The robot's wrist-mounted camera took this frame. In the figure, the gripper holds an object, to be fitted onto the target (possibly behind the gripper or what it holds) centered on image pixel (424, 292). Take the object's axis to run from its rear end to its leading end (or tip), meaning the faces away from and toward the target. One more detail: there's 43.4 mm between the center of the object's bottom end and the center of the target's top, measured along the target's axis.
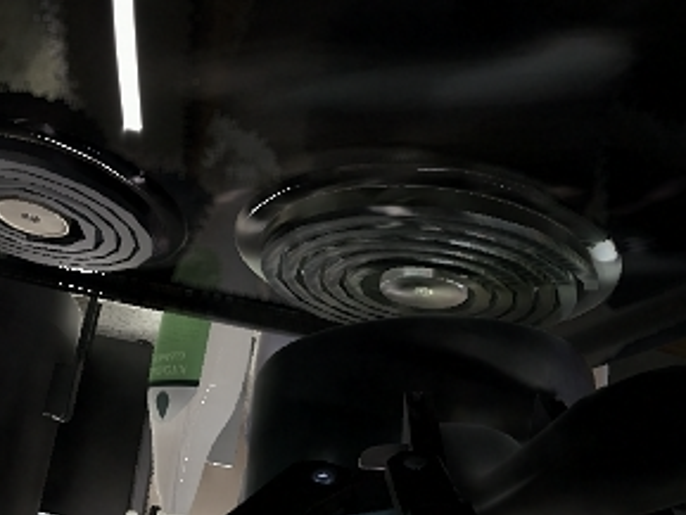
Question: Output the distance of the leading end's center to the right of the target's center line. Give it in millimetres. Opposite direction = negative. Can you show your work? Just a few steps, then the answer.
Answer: Leading end at (423, 375), target at (424, 292)
Gap along the axis ≈ 43.4 mm
Pushed straight on, it lands at (431, 301)
Its miss has a component of 7.8 px to the right
Scale that way ≈ 1.77 px/mm
Offset = 7.8 / 1.77 = 4.4 mm
Answer: 4.4
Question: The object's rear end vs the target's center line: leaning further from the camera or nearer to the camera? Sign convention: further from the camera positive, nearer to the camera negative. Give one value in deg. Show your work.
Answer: If it were straight, the object would be seen about 77° from end-on
It's seen about 72° from end-on
Its rear end leans 77 - 72 = 5° nearer to the camera, so its leading end points further from the camera
Answer: -5
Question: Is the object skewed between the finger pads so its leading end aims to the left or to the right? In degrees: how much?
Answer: Hard to tell from this view: probably between 32° left and 5° right. A closer look or another angle would help.
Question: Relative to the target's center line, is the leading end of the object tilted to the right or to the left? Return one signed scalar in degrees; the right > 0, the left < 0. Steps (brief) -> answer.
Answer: Leading end at (423, 375)
10 mm back along its center line: (424, 392)
If it were straight, that would be at (421, 392)
The difference has a component of 2.4 px to the right
At about 1.82 px/mm, that's 2.4 / 1.82 = 1.3 mm
Its rear end leans asin(1.3 / 10) = 7° that way, so its leading end points to the left
Answer: -7
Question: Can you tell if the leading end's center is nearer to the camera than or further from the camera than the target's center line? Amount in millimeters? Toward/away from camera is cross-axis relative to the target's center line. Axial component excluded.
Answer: Hard to tell from this view: probably between 5.0 mm further and 21.0 mm further. A closer look or another angle would help.
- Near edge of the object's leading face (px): (429, 312)
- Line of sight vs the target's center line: 69°
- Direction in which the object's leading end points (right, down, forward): [0.01, -0.93, 0.37]
